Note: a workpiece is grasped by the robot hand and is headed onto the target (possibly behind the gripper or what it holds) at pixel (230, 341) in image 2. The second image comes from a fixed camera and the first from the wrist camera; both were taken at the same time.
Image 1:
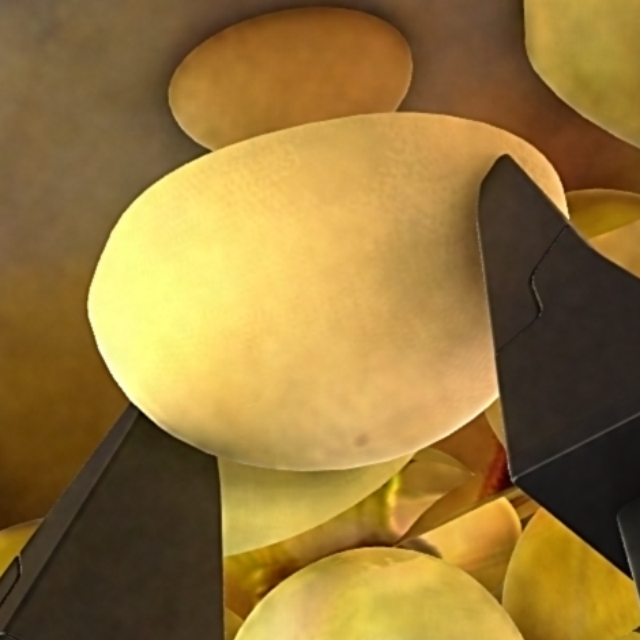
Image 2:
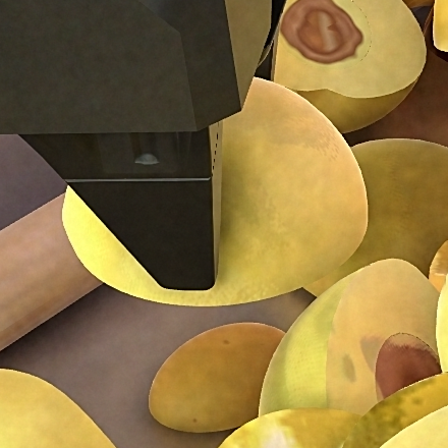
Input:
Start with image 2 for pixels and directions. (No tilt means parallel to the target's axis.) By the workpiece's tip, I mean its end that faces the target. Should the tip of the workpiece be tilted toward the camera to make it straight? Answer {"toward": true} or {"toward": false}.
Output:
{"toward": true}
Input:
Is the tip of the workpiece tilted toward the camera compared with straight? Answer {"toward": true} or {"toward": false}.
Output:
{"toward": false}
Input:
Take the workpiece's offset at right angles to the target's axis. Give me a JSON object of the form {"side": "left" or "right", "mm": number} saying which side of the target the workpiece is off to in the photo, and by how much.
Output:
{"side": "left", "mm": 3.1}
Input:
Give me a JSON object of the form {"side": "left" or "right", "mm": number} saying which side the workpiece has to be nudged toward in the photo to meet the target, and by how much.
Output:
{"side": "right", "mm": 3.1}
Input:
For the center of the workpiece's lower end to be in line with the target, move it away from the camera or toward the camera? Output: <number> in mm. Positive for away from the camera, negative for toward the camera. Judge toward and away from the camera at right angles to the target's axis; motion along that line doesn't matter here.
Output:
0.5
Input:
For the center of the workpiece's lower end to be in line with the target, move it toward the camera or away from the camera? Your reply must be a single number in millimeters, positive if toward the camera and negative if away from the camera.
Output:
-0.5
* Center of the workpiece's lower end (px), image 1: (329, 265)
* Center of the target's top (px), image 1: (304, 129)
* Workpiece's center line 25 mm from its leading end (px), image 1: (370, 410)
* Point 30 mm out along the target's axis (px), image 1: (343, 259)
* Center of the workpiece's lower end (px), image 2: (218, 217)
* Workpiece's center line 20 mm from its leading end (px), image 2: (226, 138)
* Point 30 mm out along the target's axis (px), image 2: (232, 226)
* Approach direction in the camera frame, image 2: [-0.04, 0.82, 0.57]
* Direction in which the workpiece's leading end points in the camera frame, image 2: [-0.11, 0.78, 0.61]
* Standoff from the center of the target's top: 32.4 mm
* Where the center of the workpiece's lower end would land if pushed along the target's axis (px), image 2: (216, 342)
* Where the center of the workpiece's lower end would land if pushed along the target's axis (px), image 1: (288, 124)
